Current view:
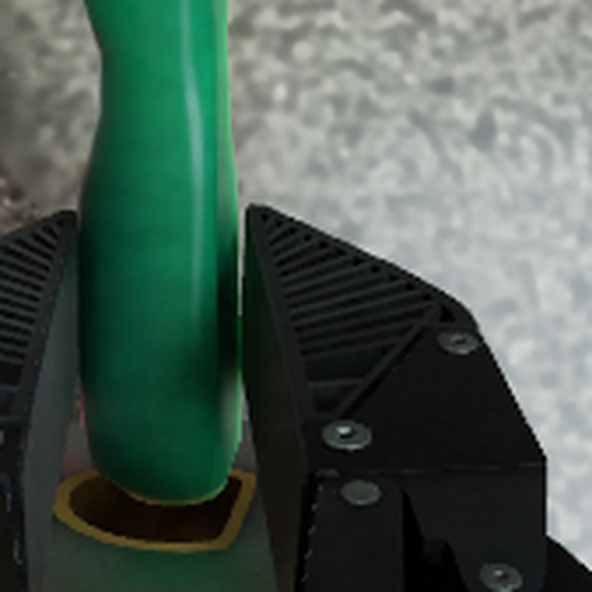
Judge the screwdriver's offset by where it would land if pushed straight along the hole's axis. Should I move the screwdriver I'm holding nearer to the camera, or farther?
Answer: I should move it nearer.

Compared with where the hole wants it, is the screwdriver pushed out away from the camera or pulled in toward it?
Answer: Pushed out

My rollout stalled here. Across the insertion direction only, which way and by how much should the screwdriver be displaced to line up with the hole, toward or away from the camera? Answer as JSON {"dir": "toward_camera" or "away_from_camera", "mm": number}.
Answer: {"dir": "toward_camera", "mm": 4.0}

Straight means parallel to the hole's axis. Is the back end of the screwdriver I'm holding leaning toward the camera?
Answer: Yes.

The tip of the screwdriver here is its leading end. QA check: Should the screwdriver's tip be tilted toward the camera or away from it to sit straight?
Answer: The tip should be tilted 5° toward the camera.

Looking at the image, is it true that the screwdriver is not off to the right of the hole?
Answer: No

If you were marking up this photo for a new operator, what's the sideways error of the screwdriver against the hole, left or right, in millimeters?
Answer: Right, 1.6 mm

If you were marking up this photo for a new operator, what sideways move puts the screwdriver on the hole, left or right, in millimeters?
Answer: Left, 1.6 mm
